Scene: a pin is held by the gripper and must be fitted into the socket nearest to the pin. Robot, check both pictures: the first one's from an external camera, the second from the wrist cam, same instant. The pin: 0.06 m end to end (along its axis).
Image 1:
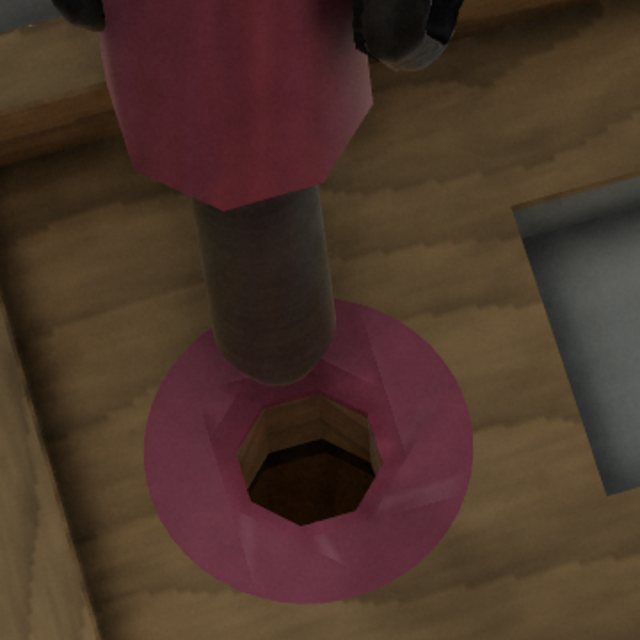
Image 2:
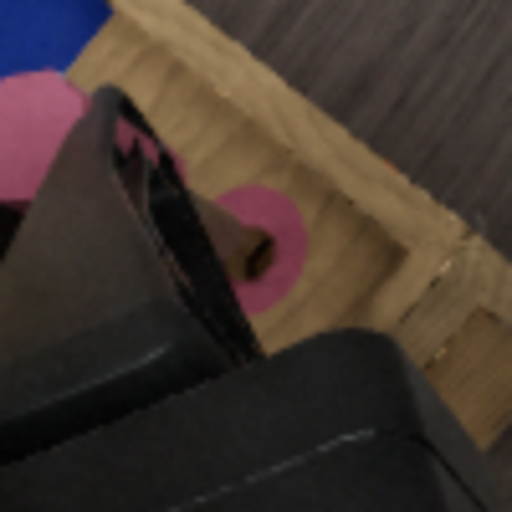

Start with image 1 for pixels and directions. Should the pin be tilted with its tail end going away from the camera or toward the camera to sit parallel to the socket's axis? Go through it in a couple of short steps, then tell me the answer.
If it were straight, the pin would be seen about 23° from end-on
It's seen about 29° from end-on
Its tail end leans 29 - 23 = 6° away from the camera, so its leading end points toward the camera
Answer: toward
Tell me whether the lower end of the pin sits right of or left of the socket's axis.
left
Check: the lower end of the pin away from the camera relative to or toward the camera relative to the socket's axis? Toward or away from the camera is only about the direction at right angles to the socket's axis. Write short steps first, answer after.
Image 1: leading end at (278, 353), socket at (308, 448)
Image 2: leading end at (227, 239), socket at (244, 250)
Let g be the gap along the axis, d the offset away from image 1's camera, and s the offset to the right in image 1
s ≈ -1.3 mm
In image 1 it looks 6.4 mm out along the axis: 0.37 g + 0.93 d = 6.4
In image 2 it looks 3.0 mm out along the axis: 0.5 g - 0.8 d + 0.32 s = 3.0
Solving: g = 10.9 mm, d = 2.5 mm
Answer: away
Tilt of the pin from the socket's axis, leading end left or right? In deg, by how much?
right, 1°
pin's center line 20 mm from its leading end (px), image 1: (255, 198)
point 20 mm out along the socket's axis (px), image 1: (296, 332)
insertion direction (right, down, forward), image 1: [0.05, 0.41, 0.91]
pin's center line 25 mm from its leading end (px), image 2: (157, 204)
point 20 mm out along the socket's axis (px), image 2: (184, 216)
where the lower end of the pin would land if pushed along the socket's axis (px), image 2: (258, 256)
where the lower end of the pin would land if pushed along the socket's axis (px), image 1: (285, 415)
